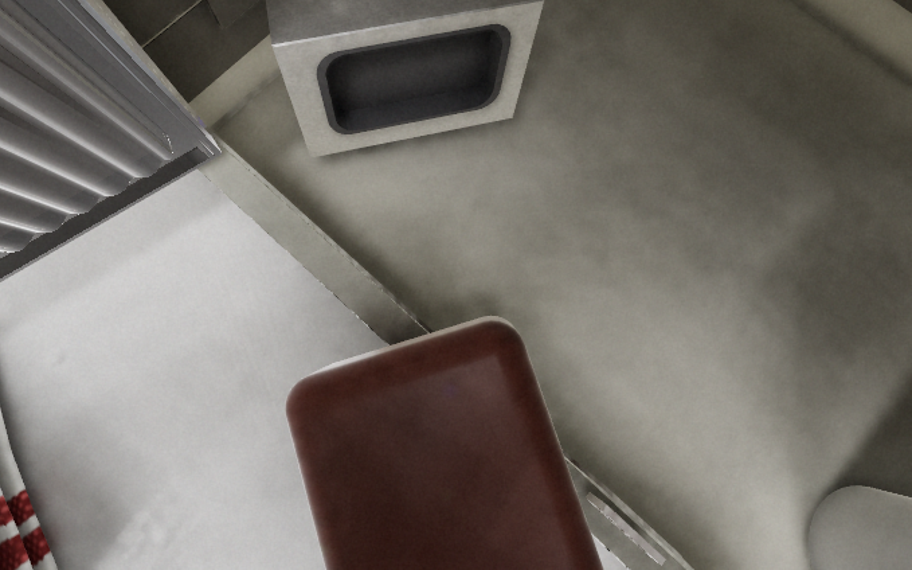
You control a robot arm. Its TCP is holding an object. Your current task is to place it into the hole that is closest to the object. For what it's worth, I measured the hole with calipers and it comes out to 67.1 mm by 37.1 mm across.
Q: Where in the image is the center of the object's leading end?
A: [399, 344]
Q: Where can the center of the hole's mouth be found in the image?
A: [415, 84]
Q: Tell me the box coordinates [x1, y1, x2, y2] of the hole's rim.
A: [321, 25, 506, 133]
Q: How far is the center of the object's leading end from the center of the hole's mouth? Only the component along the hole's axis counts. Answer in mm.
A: 97.9 mm
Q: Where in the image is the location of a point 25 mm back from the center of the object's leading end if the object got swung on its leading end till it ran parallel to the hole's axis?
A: [421, 438]
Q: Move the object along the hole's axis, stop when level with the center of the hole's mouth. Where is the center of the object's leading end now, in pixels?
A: [343, 100]
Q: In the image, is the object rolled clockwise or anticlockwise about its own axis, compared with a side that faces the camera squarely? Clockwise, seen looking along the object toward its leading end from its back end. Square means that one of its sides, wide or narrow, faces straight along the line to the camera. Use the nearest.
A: anticlockwise
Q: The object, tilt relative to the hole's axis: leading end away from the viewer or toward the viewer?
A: toward
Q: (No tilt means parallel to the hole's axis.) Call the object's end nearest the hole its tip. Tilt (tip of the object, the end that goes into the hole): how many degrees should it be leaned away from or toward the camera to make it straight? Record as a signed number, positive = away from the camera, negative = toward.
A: 18°
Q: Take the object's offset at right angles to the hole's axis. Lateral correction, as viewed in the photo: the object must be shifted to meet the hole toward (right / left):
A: Right
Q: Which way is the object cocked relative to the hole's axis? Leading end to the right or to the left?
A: left
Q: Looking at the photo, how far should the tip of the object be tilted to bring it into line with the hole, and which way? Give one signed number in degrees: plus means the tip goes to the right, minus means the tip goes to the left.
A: 2°
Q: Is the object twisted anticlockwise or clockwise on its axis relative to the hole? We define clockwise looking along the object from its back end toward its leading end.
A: anticlockwise
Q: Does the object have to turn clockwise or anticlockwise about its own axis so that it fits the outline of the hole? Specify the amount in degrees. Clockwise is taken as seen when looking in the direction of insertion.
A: 15° clockwise
